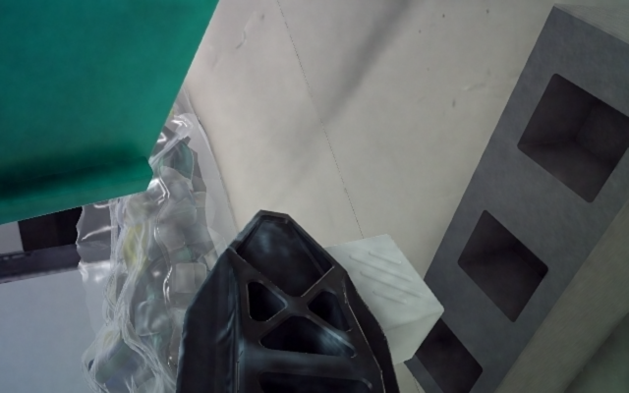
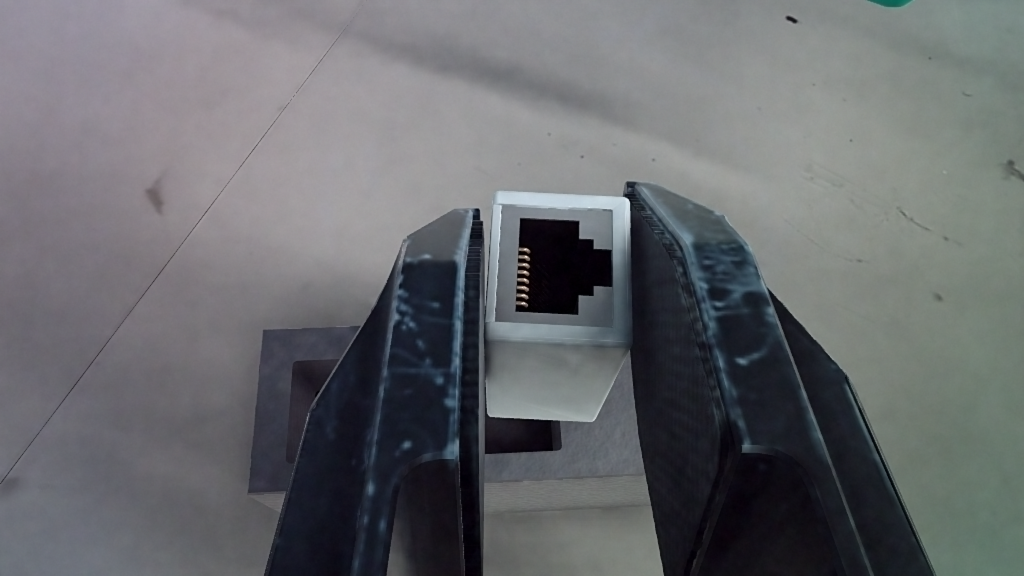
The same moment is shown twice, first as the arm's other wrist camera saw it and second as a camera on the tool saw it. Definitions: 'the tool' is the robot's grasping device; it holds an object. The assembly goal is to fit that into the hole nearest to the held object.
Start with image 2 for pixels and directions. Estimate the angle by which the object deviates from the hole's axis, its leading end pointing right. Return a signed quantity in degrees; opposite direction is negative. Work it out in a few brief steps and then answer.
Leading end at [542, 360]
30 mm back along its center line: [557, 281]
If it were straight, that would be at [557, 279]
The difference has a component of 0.2 px right
At about 8.27 px/mm, that's 0.2 / 8.27 = 0.0 mm
Its tail end leans asin(0.0 / 30) = 0° that way
Answer: 0

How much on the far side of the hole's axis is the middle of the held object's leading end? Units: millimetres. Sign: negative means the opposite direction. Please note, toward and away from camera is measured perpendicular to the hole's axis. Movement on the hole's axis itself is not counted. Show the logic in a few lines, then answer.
Image 2: leading end at [542, 360], hole at [513, 400]
Image 1: leading end at [400, 295], hole at [498, 265]
Let g be the gap along the axis, d the offset away from image 2's camera, and s the offset to the right in image 2
s ≈ 4.3 mm
In image 2 it looks 6.7 mm out along the axis: 0.28 g + 0.96 d - 0.05 s = 6.7
In image 1 it looks 19.6 mm out along the axis: 0.68 g + 0.3 d - 0.66 s = 19.6
Solving: g = 34.2 mm, d = -2.8 mm
Answer: -2.8

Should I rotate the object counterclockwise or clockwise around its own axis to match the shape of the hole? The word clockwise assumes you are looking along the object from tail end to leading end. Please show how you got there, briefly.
Across its leading end, its midline runs from [490, 357] to [595, 362]
Matched to the hole, that would run from [490, 362] to [595, 358]
So it's rolled about 6° clockwise
Answer: counterclockwise

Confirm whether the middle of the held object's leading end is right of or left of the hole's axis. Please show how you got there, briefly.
Leading end at [542, 360], hole at [513, 400]
Gap along the axis ≈ 33.9 mm
Pushed straight in, it lands at [533, 415]
Its miss has a component of 21.6 px right
Scale that way ≈ 4.98 px/mm
Offset = 21.6 / 4.98 = 4.3 mm
Answer: right

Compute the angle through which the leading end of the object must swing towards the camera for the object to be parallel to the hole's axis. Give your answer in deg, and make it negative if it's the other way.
1

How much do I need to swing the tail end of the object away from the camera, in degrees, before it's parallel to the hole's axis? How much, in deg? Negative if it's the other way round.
1

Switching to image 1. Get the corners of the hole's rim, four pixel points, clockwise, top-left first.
[484, 208], [549, 268], [513, 323], [456, 263]

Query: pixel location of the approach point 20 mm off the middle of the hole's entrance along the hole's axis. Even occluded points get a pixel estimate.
[436, 282]

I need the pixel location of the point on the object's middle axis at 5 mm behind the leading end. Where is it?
[380, 301]

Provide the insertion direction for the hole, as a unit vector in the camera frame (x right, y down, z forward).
[0.85, -0.13, 0.51]

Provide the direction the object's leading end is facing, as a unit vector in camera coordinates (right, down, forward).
[0.85, -0.13, 0.51]

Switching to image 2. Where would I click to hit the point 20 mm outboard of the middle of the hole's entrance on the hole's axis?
[515, 369]

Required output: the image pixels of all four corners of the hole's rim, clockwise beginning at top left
[466, 353], [554, 349], [562, 450], [469, 454]

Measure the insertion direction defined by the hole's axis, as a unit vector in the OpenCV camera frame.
[-0.02, 0.42, 0.91]

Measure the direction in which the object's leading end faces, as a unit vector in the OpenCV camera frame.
[-0.02, 0.41, 0.91]

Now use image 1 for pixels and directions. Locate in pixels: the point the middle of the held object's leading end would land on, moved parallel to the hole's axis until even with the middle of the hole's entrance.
[515, 263]
